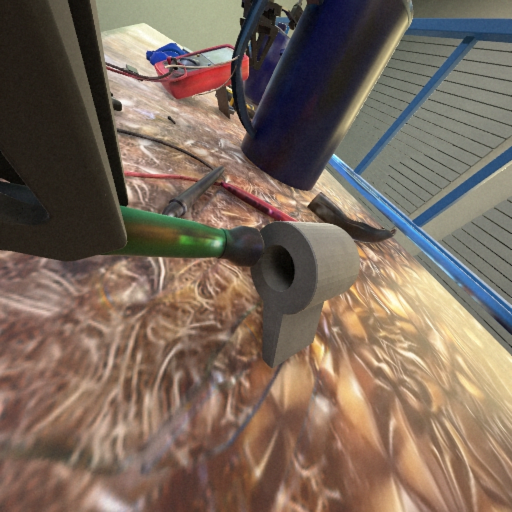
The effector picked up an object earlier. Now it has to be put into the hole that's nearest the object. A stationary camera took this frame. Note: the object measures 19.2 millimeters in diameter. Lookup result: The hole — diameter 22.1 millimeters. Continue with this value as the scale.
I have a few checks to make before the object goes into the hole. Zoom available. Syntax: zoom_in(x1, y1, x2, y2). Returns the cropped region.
zoom_in(90, 90, 370, 370)
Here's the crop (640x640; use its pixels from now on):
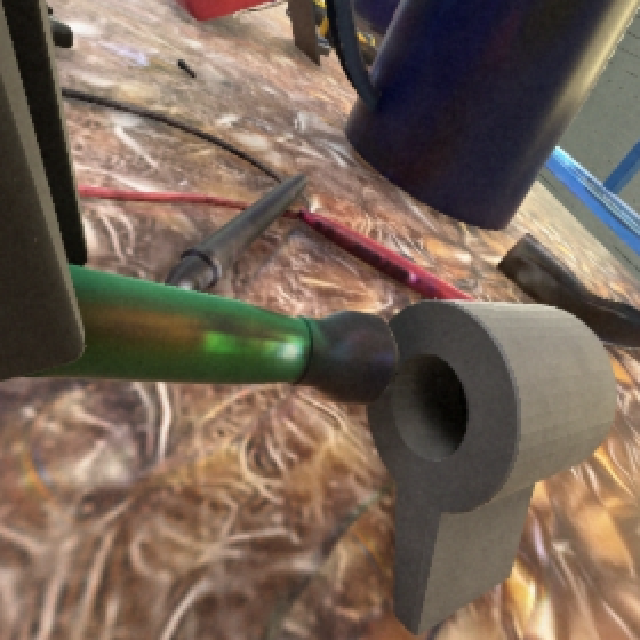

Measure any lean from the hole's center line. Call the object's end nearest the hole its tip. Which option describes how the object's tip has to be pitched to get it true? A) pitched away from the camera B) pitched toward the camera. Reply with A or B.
B

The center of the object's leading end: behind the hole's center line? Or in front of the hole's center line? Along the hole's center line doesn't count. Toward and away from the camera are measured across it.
Behind

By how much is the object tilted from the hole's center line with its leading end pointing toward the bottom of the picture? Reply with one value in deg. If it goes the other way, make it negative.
9

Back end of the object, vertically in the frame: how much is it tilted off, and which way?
9°, up

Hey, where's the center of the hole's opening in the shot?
(425, 406)

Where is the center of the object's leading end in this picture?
(378, 361)

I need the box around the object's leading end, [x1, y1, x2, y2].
[357, 324, 402, 397]

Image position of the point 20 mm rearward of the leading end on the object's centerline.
(293, 350)

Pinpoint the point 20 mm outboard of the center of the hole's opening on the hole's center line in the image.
(343, 421)

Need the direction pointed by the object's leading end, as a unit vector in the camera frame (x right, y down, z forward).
[0.78, 0.07, 0.62]

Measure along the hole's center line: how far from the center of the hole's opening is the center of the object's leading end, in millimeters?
4 mm

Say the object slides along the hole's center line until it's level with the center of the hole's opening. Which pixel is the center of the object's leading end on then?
(394, 359)

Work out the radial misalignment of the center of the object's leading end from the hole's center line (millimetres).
14
